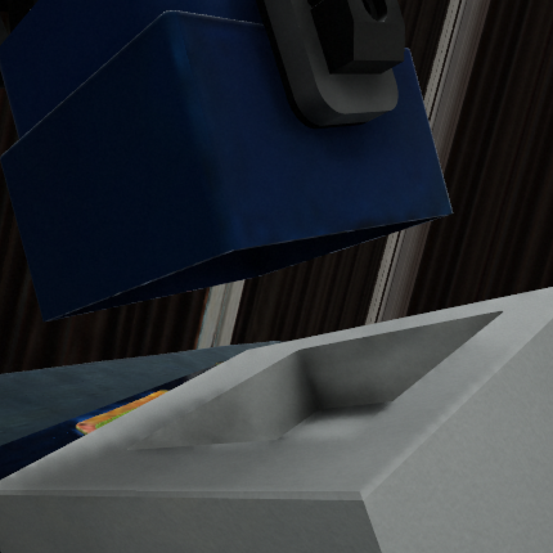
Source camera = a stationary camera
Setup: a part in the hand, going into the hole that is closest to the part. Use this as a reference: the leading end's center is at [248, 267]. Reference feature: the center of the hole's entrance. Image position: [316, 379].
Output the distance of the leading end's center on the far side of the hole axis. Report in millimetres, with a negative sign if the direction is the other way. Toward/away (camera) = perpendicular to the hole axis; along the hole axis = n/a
-6.5
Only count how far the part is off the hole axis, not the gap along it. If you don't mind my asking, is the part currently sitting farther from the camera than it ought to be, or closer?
closer
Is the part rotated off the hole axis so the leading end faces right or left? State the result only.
Left
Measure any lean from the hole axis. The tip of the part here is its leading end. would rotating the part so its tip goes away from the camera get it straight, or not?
yes
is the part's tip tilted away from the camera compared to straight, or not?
no
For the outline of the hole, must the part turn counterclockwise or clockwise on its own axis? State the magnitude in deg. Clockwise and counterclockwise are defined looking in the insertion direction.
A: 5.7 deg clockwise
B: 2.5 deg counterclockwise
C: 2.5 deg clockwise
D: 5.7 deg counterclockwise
B
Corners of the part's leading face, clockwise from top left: [39, 323], [230, 250], [457, 212], [256, 277]
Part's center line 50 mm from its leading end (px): [185, 31]
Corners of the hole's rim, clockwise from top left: [123, 450], [298, 349], [506, 309], [351, 434]
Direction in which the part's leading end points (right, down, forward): [0.26, 0.97, 0.00]
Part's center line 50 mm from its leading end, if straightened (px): [161, 28]
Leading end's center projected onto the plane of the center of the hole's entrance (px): [294, 394]
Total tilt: 7.5 deg
